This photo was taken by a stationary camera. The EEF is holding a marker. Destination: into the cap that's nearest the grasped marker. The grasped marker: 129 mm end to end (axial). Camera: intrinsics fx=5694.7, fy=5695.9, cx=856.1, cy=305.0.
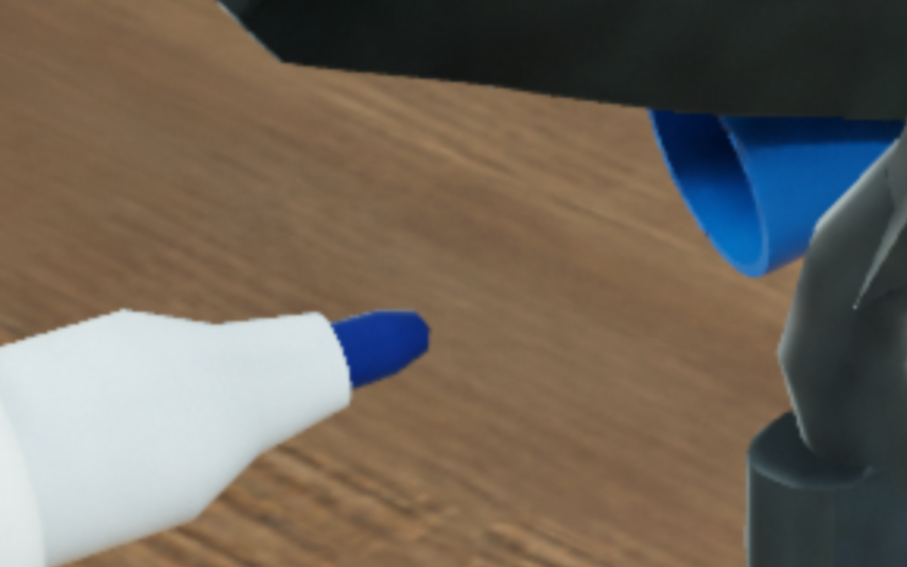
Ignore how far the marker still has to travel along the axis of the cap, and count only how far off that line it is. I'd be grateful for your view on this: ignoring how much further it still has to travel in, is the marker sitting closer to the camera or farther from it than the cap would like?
closer

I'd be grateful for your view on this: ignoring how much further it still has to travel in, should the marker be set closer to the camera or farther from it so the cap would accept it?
farther

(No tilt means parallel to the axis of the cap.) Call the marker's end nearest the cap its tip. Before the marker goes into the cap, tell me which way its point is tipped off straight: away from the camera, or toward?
Away

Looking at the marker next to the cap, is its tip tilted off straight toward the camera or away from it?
Its tip is tilted off away from the camera.

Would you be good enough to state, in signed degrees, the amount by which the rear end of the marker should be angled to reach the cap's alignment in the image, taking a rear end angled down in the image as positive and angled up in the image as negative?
+7°
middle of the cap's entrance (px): x=705, y=164
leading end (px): x=430, y=328
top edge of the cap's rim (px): x=657, y=62
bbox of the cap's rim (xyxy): [649, 62, 761, 265]
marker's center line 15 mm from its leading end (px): x=195, y=403
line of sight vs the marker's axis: 71°
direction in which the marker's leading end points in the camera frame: [0.87, -0.29, 0.39]

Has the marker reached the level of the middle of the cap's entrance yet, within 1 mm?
no
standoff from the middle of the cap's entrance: 20.6 mm
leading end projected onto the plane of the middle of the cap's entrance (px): x=732, y=183
